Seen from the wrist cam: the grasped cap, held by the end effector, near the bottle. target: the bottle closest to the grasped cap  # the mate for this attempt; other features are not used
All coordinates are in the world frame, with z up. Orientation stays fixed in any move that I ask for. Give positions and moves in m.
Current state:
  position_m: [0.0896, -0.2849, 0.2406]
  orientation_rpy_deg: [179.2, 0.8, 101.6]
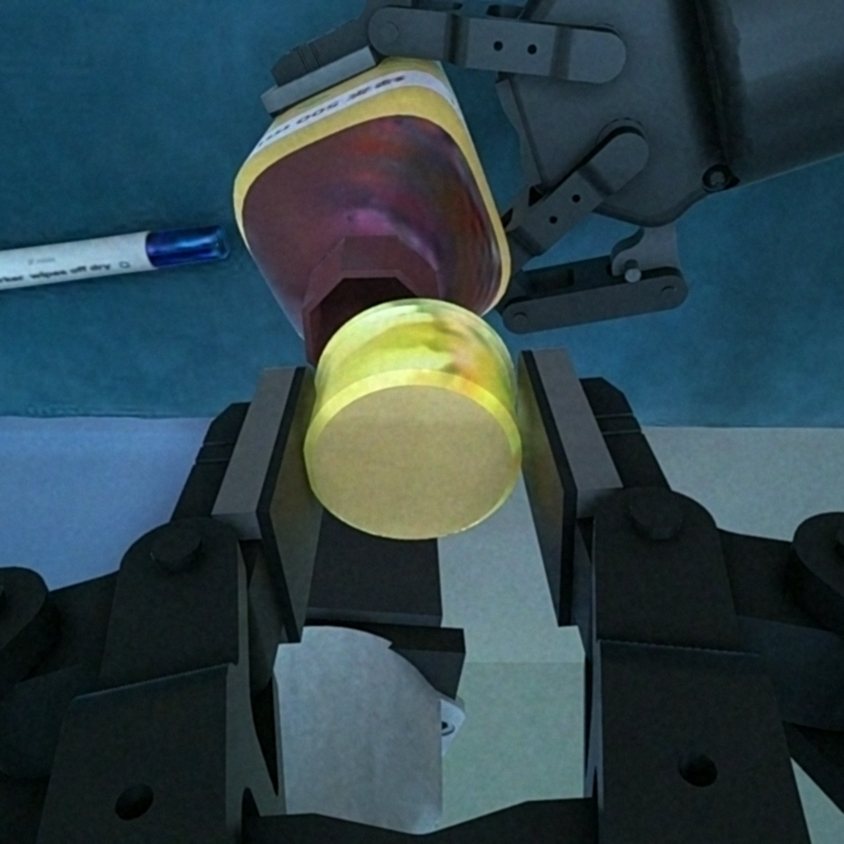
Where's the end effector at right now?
[0.0896, -0.2849, 0.2406]
